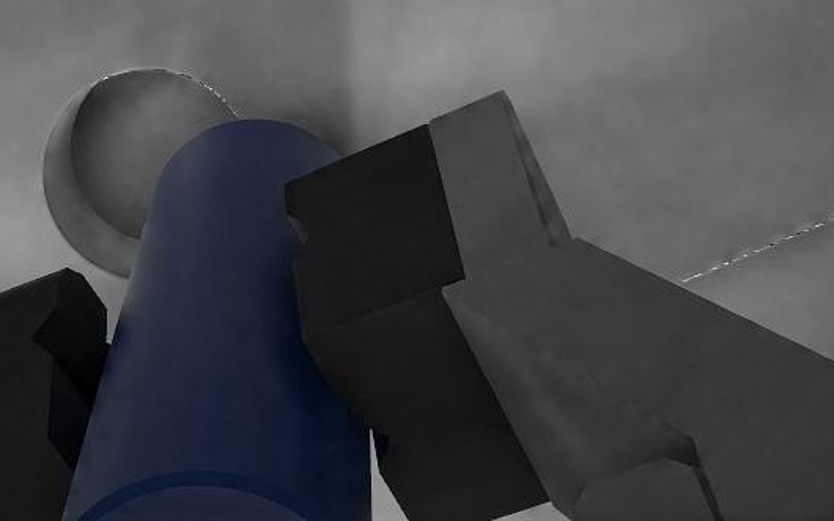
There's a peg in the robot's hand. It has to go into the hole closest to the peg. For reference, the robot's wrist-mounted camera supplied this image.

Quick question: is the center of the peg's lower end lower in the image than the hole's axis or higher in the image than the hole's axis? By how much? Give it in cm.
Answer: 0.2 cm lower

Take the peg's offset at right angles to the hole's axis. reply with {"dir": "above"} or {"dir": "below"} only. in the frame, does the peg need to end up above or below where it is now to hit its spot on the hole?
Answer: {"dir": "above"}

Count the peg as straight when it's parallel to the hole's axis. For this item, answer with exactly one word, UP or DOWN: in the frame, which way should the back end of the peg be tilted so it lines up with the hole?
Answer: UP

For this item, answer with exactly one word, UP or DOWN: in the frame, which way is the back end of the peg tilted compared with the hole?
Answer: DOWN
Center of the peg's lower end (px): (257, 217)
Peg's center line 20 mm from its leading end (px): (242, 341)
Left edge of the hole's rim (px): (42, 174)
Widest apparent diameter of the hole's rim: 213 px
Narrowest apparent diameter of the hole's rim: 207 px
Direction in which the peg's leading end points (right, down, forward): [0.06, -0.29, 0.95]
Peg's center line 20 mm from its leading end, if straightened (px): (244, 276)
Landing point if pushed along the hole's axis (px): (260, 203)
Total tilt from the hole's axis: 13°
